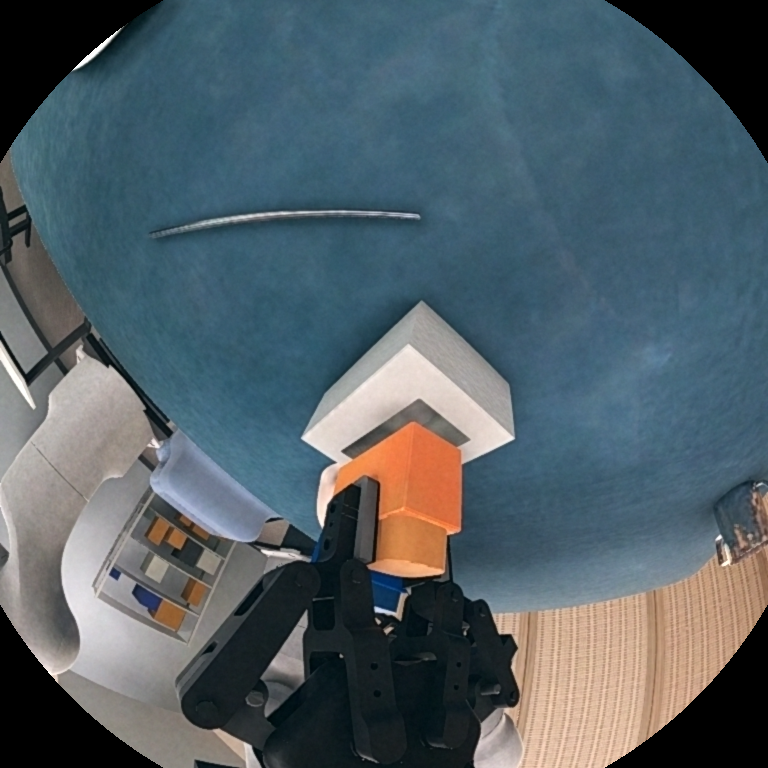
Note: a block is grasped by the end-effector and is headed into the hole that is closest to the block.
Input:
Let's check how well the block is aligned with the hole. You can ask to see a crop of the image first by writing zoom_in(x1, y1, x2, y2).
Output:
zoom_in(270, 330, 560, 620)
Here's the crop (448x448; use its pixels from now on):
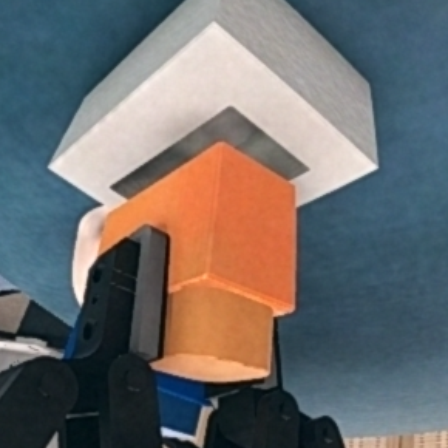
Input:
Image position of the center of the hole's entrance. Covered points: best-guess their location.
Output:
(200, 180)
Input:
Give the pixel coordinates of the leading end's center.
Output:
(193, 203)
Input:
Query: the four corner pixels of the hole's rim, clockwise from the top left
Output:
(108, 187), (230, 104), (311, 169), (179, 233)
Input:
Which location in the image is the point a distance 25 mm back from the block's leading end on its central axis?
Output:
(183, 272)
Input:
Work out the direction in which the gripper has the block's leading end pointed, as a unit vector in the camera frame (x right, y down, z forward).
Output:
[0.14, -0.69, 0.71]
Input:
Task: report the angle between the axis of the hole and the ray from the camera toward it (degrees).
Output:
53
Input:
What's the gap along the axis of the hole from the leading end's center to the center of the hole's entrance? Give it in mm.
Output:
9.7 mm
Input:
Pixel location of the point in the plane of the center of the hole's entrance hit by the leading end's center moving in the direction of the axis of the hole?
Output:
(199, 180)
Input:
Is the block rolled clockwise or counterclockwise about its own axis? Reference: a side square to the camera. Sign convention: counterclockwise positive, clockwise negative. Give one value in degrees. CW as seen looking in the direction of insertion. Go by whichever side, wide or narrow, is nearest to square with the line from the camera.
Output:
-35
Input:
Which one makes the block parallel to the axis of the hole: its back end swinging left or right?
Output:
left
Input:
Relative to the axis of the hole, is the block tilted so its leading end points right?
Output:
no
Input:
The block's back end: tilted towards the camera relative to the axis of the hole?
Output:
no
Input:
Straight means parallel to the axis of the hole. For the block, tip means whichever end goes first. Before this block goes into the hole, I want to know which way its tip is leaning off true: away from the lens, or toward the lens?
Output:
Toward the lens
